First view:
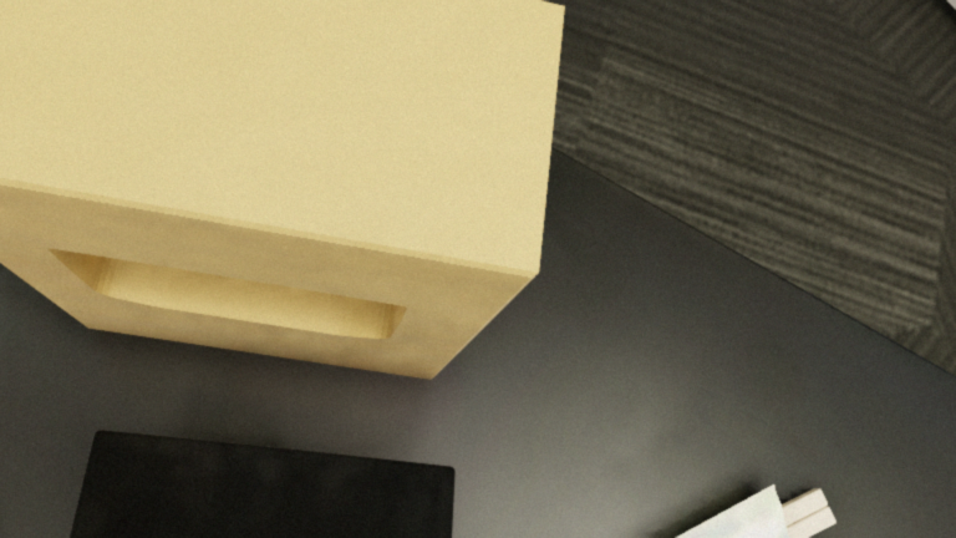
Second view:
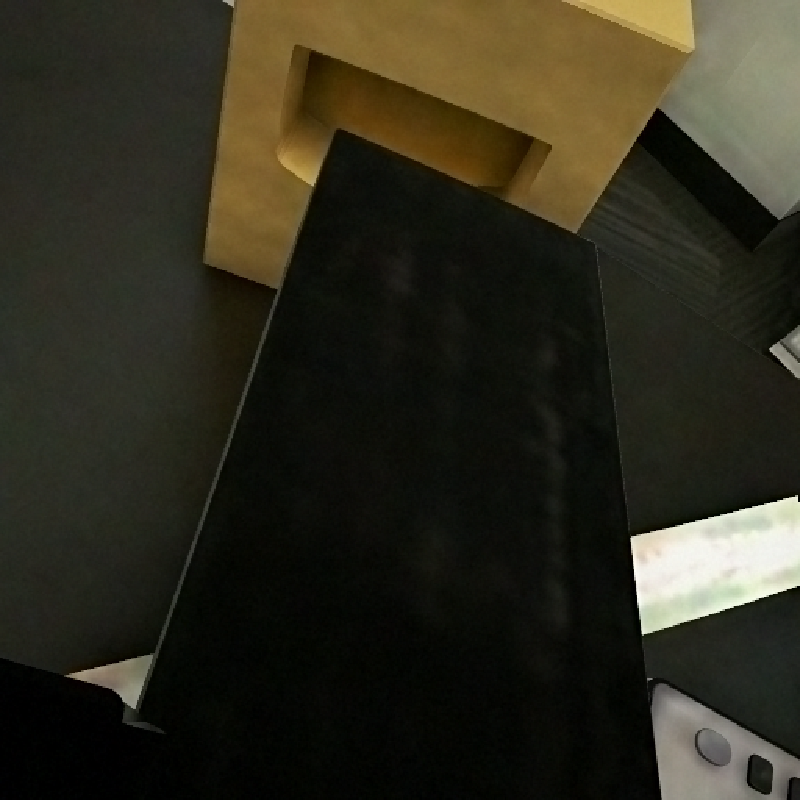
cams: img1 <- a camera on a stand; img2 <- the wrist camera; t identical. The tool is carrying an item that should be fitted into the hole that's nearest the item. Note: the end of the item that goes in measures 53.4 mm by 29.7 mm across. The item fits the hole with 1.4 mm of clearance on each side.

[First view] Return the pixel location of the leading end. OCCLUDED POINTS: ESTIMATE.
(279, 460)
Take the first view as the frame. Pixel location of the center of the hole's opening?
(242, 302)
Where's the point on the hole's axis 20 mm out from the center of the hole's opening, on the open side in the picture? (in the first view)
(217, 414)
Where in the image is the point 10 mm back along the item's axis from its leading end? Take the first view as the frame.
(270, 523)
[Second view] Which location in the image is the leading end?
(439, 244)
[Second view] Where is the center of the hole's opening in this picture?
(403, 157)
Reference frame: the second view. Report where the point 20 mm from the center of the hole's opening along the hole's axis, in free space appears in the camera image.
(385, 214)
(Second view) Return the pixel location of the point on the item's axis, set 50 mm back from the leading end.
(414, 434)
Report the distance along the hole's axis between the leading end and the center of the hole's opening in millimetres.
26.3 mm
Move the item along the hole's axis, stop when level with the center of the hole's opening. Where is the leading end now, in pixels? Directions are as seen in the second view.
(458, 166)
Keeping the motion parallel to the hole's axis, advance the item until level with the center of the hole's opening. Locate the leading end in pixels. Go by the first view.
(308, 308)
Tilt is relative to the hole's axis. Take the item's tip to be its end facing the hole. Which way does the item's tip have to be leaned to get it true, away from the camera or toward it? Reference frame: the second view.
Toward
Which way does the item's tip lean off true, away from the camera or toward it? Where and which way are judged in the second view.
Away
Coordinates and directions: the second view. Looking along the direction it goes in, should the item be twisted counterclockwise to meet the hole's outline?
Yes.
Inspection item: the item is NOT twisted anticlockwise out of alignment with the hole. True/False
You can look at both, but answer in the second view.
True
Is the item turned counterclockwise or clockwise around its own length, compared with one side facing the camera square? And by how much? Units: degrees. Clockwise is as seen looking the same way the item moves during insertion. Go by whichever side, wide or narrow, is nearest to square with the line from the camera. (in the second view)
Clockwise, 18.7 deg
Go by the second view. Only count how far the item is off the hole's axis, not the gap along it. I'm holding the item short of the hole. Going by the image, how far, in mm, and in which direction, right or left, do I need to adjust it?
12.1 mm, left
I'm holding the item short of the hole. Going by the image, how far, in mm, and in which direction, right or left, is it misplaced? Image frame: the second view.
12.1 mm, right
